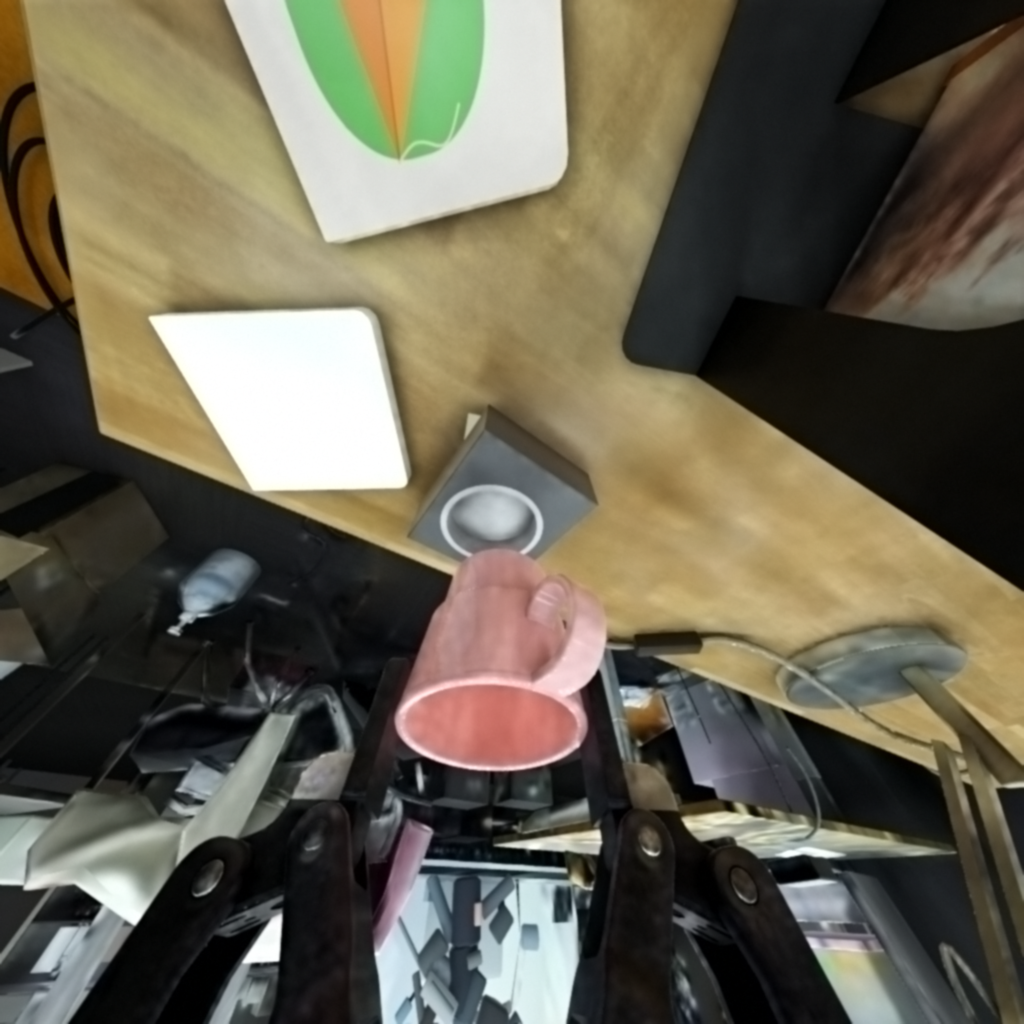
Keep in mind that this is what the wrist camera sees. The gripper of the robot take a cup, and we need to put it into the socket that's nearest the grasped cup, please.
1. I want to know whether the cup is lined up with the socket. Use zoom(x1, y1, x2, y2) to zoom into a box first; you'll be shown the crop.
zoom(310, 390, 670, 750)
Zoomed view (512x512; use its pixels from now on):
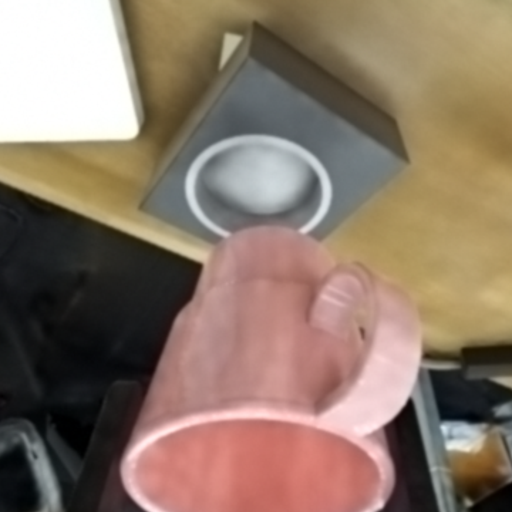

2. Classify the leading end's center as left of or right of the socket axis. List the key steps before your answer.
Leading end at [270, 276], socket at [258, 195]
Gap along the axis ≈ 34.9 mm
Pushed straight in, it lands at [273, 208]
Its miss has a component of 16.2 px right
Scale that way ≈ 2.46 px/mm
Offset = 16.2 / 2.46 = 6.6 mm
=> right

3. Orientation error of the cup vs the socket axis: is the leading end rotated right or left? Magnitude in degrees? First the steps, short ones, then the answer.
Leading end at [270, 276]
50 mm back along its center line: [261, 418]
If it were straight, that would be at [263, 429]
The difference has a component of 2.2 px left
At about 3.84 px/mm, that's 2.2 / 3.84 = 0.6 mm
Its back end leans asin(0.6 / 50) = 1° that way, so its leading end points right
=> right, 1°

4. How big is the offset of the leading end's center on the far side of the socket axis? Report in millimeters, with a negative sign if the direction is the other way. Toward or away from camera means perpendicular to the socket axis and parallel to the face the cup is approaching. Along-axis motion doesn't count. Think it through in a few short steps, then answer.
Leading end at [270, 276], socket at [258, 195]
Gap along the axis ≈ 34.9 mm
Pushed straight in, it lands at [273, 208]
Its miss has a component of 11.7 px away from the camera
Scale that way ≈ 1.81 px/mm
Offset = 11.7 / 1.81 = 6.5 mm
=> 6.5

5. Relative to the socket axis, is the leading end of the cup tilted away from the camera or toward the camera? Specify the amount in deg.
away, 6°

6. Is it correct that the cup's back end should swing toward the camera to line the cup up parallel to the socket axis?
no
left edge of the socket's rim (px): [193, 190]
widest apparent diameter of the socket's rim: 129 px
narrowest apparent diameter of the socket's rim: 96 px
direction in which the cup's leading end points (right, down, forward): [0.01, -0.54, 0.84]
